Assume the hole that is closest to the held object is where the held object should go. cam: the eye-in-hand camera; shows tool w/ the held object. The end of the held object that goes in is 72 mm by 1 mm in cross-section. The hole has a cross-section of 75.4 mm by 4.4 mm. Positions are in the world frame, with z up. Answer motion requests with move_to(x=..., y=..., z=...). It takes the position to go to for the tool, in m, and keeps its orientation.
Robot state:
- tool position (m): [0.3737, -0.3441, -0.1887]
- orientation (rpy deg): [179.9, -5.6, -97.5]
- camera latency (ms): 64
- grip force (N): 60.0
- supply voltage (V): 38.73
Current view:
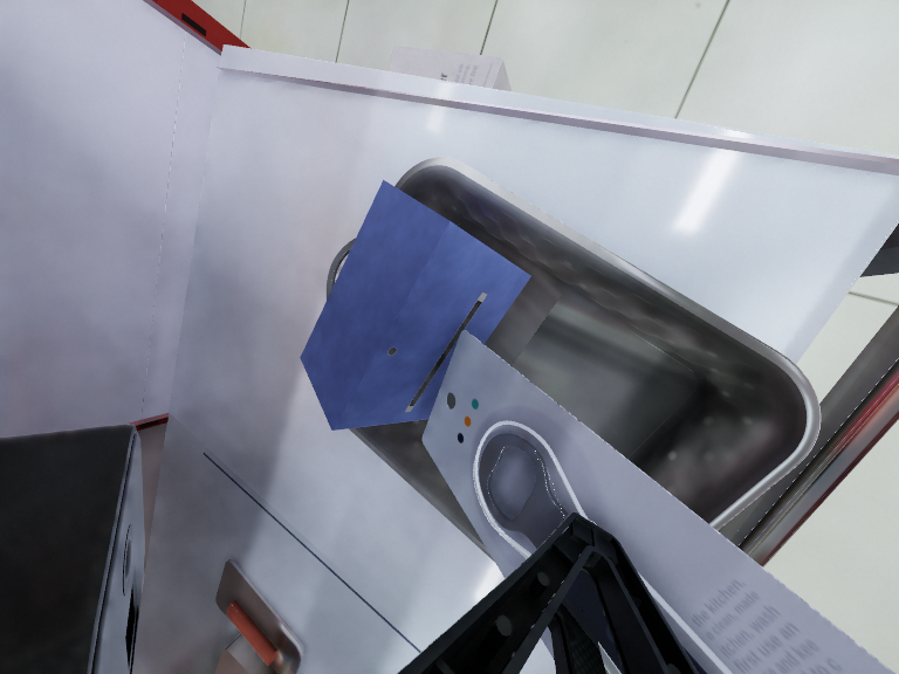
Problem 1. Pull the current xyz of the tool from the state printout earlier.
[0.3737, -0.3441, -0.1887]

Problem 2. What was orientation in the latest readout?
[179.9, -5.6, -97.5]
